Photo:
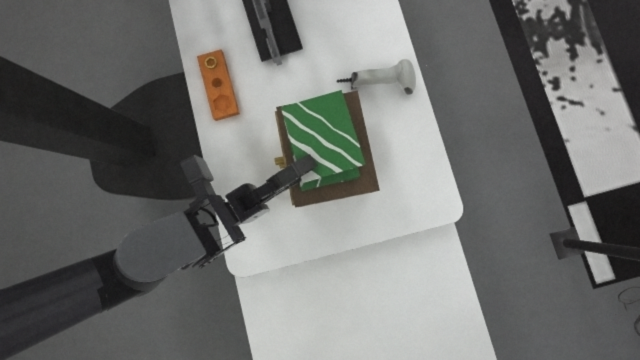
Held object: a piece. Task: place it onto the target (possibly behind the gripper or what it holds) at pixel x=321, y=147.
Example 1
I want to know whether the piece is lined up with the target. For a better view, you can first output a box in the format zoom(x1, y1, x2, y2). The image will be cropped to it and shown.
zoom(260, 60, 420, 220)
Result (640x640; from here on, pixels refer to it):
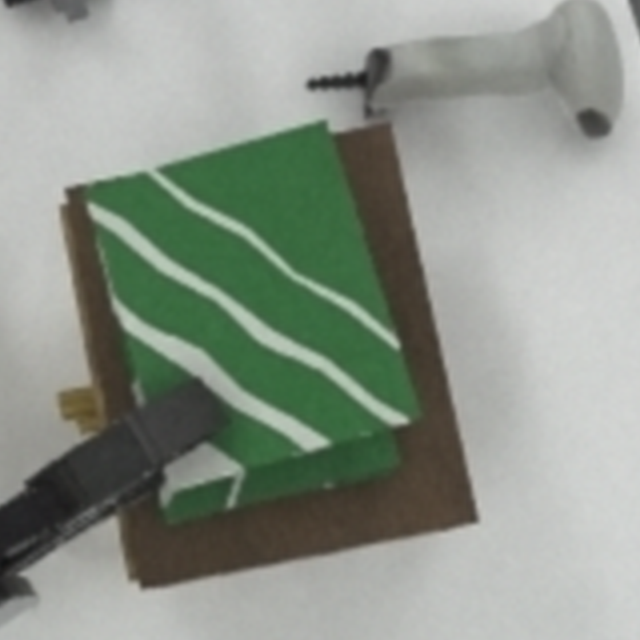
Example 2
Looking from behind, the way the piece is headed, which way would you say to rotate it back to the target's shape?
Clockwise.
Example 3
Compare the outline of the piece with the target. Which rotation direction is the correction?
Clockwise
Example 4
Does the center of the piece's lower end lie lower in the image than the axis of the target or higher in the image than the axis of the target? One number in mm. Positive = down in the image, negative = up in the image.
-14.0
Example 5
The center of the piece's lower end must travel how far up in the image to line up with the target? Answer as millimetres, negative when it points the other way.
-14.0
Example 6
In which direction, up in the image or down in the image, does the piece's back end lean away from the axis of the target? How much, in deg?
Up, 1 degree
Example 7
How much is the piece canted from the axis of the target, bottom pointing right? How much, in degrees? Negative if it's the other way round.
-1
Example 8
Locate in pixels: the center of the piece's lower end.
(250, 304)
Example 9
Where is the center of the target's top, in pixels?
(246, 349)
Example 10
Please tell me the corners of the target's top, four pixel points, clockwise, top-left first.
(95, 238), (324, 180), (401, 464), (165, 524)
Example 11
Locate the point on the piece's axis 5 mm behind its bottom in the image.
(250, 301)
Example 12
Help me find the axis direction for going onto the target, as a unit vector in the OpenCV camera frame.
[0.02, 0.10, 1.00]
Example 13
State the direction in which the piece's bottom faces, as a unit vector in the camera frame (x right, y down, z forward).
[0.01, 0.12, 0.99]
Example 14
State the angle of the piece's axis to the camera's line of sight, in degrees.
16 degrees
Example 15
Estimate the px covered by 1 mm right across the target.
2.0
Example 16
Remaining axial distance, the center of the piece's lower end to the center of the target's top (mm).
Can't tell exactly when looking along the axis: probably 0 to 52 mm. A side view would help.
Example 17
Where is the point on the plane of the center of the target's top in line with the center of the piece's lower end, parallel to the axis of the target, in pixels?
(250, 322)
